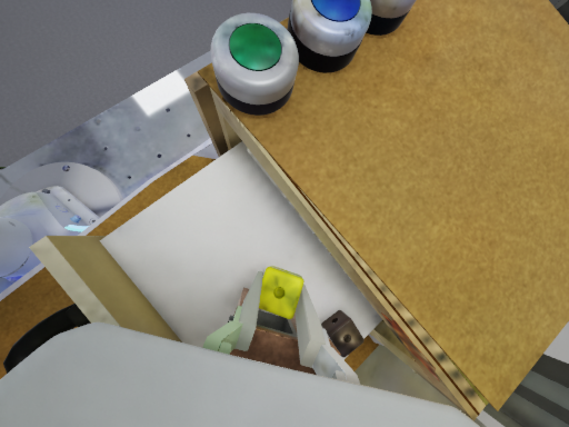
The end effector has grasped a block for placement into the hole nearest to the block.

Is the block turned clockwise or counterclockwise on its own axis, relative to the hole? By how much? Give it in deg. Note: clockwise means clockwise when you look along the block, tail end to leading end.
11 degrees clockwise

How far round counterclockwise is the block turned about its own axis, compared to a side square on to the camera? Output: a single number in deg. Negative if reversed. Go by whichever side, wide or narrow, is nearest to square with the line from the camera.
0

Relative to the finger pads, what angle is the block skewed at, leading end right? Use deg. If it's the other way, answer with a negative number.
-2

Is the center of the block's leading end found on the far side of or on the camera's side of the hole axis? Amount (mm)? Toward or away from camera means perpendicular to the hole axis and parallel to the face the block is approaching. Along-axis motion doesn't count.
Can't tell exactly from this view: probably between 3.0 mm to the camera's side and 10.0 mm to the far side. I'd look again from closer, or from another side.

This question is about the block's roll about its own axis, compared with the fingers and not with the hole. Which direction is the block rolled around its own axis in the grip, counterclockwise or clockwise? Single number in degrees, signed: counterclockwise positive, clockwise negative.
-10

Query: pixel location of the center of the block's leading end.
[273, 309]

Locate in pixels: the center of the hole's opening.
[270, 320]

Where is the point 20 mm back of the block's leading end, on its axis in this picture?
[281, 287]

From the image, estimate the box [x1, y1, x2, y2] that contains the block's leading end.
[253, 298, 291, 321]

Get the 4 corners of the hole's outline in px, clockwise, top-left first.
[251, 307], [286, 318], [293, 334], [250, 322]

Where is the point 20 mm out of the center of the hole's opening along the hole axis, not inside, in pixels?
[277, 297]

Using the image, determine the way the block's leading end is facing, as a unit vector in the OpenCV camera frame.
[-0.32, 0.93, -0.18]

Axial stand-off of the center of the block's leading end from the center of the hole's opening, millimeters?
9.7 mm

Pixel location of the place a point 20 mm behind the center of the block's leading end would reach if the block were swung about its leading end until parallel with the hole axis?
[280, 287]

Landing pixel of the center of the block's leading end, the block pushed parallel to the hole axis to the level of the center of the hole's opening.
[270, 320]

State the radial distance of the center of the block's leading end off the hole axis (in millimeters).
0.3
